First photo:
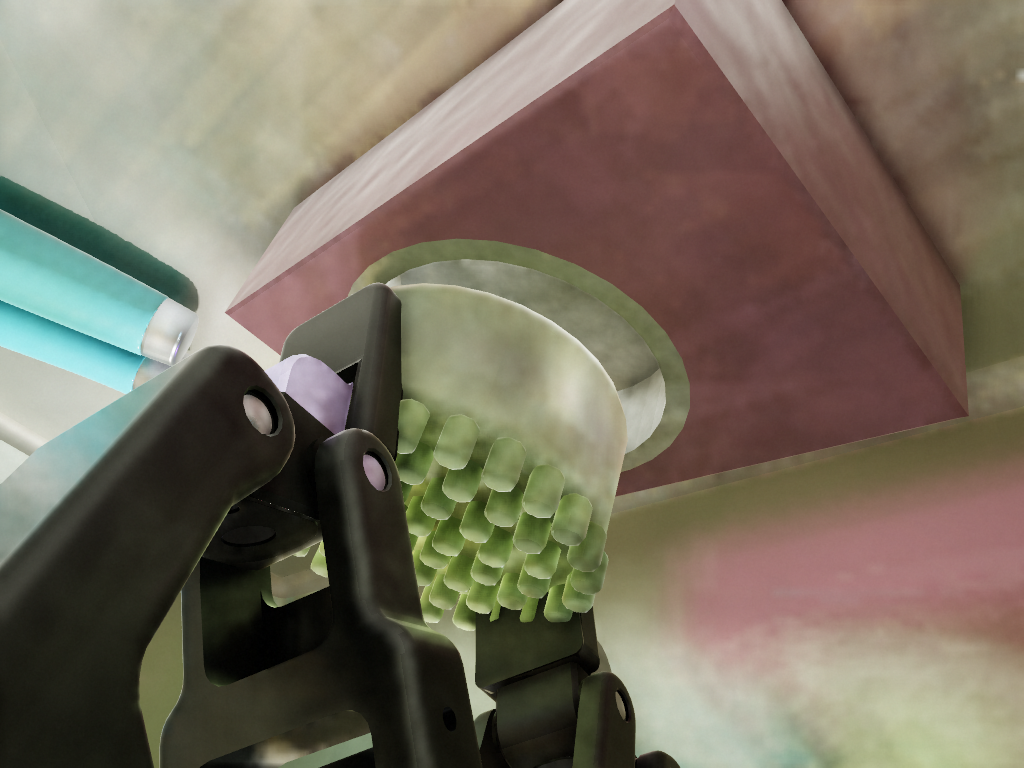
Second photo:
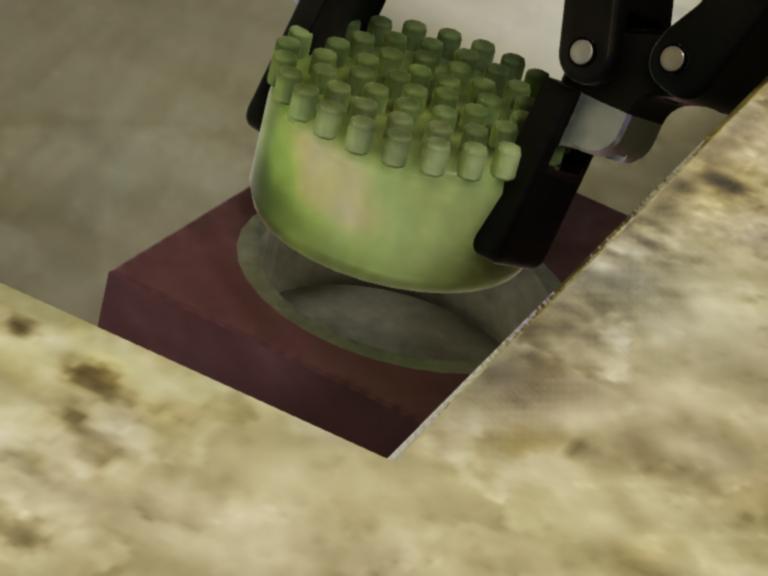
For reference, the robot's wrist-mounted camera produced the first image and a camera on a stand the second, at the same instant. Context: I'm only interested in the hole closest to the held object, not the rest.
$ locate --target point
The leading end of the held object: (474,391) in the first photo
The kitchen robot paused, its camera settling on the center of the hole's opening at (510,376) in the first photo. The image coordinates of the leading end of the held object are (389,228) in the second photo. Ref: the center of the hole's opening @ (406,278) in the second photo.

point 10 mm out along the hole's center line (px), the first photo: (496,414)
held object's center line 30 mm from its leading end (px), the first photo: (423,523)
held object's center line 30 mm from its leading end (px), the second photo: (421,99)
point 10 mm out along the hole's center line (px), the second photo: (417,237)
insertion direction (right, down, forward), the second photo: [-0.22, 0.85, 0.48]
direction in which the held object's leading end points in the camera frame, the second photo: [-0.22, 0.86, 0.45]
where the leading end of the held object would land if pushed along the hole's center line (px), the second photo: (379,266)
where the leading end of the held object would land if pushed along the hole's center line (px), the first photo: (488,356)
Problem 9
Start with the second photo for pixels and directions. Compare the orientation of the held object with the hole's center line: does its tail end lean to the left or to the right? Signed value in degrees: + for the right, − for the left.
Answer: 0
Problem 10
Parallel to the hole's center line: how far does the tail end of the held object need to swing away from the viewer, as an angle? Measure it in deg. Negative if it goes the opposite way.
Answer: -1
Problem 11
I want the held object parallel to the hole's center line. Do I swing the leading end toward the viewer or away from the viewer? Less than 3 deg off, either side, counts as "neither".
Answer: neither
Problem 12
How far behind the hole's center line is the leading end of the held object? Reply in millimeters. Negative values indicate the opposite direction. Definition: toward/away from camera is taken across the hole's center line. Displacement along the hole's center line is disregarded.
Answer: 2.3
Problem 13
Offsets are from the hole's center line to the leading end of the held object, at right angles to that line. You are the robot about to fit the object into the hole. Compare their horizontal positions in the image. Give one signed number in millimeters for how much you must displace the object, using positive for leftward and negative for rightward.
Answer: -6.2 mm
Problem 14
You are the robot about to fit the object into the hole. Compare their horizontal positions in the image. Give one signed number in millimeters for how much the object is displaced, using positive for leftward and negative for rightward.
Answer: +6.2 mm
